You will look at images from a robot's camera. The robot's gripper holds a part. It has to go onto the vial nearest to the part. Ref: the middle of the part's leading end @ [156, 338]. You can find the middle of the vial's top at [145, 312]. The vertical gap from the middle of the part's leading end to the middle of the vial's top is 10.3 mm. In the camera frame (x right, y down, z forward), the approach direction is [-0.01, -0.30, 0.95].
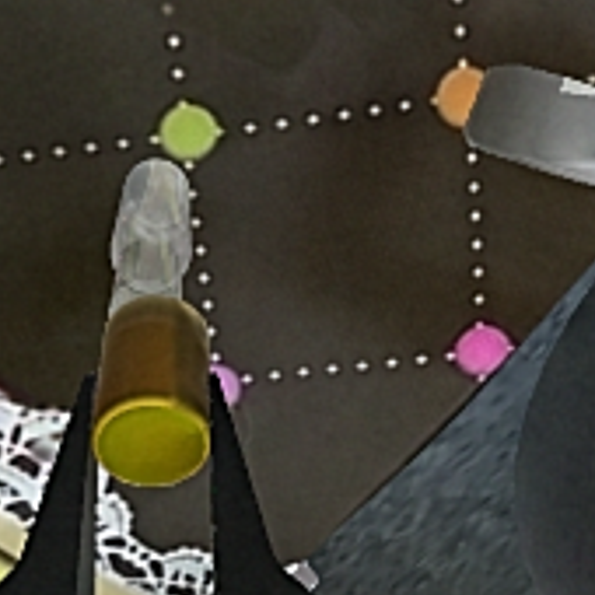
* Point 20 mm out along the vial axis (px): [141, 369]
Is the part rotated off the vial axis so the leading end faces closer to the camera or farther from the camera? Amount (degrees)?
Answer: Closer, 12 degrees
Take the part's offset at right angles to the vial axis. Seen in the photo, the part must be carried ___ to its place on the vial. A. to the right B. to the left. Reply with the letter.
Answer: B
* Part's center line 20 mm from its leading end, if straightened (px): [153, 403]
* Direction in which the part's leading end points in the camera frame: [0.00, -0.49, 0.87]
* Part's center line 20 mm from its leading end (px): [152, 427]
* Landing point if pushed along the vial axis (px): [157, 310]
